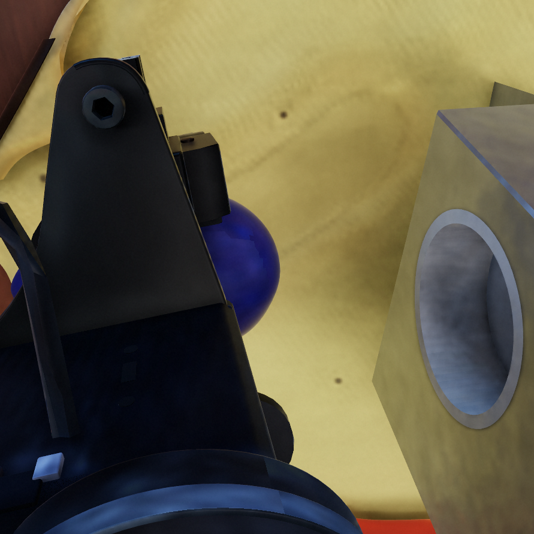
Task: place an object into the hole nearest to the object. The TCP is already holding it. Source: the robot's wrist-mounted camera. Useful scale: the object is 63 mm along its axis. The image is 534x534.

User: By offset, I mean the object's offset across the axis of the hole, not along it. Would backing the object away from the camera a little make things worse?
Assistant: Yes

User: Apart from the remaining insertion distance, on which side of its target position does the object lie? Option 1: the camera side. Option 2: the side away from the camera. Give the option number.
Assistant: 2

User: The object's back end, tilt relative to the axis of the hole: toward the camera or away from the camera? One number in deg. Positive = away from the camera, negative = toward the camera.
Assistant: 1

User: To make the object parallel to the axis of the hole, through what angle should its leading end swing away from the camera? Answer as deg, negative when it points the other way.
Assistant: 1

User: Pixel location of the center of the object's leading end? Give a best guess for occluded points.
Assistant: [278, 262]

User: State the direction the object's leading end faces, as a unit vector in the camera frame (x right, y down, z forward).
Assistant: [0.99, -0.11, 0.13]

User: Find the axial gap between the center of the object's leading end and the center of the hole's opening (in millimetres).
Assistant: 32 mm

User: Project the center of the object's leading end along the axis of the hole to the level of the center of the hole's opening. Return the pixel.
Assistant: [400, 251]
